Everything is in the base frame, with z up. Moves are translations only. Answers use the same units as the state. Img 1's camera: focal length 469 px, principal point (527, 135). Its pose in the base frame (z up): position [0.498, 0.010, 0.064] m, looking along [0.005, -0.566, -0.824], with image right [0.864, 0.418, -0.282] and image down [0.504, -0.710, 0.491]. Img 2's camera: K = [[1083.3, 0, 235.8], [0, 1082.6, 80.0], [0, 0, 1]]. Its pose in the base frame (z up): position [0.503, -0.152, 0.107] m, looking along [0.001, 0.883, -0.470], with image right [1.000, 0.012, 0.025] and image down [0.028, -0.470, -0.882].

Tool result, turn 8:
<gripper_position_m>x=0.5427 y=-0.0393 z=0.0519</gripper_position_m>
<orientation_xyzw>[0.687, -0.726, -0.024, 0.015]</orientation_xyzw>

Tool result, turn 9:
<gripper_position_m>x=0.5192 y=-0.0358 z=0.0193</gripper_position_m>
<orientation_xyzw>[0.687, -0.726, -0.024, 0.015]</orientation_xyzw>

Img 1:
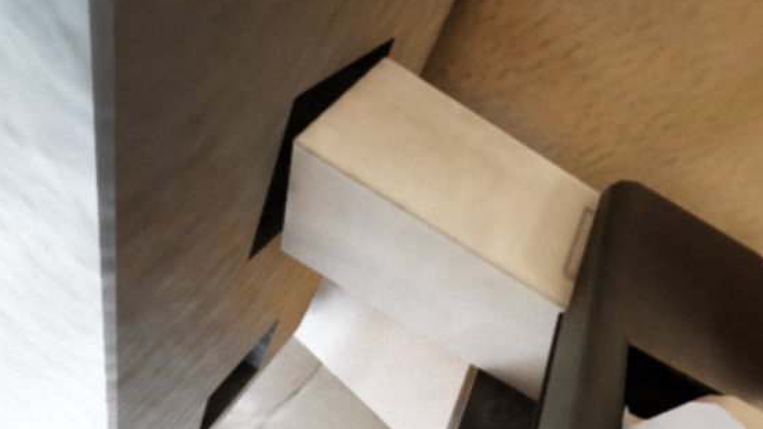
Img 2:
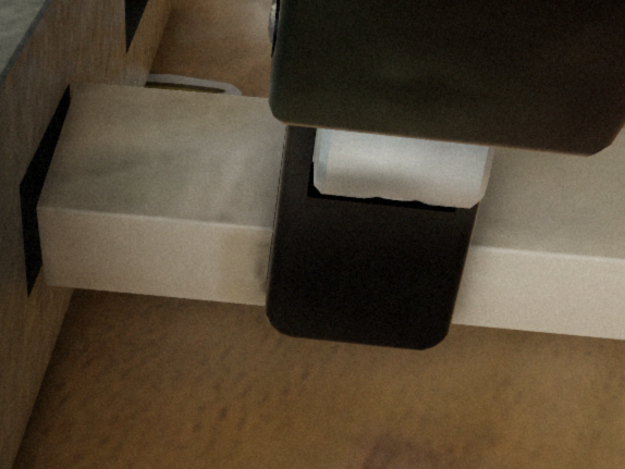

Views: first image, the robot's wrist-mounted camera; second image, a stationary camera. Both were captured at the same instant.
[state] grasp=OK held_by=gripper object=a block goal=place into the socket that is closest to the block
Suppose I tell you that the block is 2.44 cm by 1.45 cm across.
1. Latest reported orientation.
[0.687, -0.726, -0.024, 0.015]
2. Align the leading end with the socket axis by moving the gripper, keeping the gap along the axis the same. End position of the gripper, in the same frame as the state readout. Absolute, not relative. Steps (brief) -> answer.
Now at x=0.5192 y=-0.0358 z=0.0193
Move by x=0.0000 y=-0.0003 z=-0.0007
x: 0.5192 + 0.0000 = 0.5192
y: -0.0358 - 0.0003 = -0.0361
z: 0.0193 - 0.0007 = 0.0186
Final answer: x=0.5192 y=-0.0361 z=0.0186
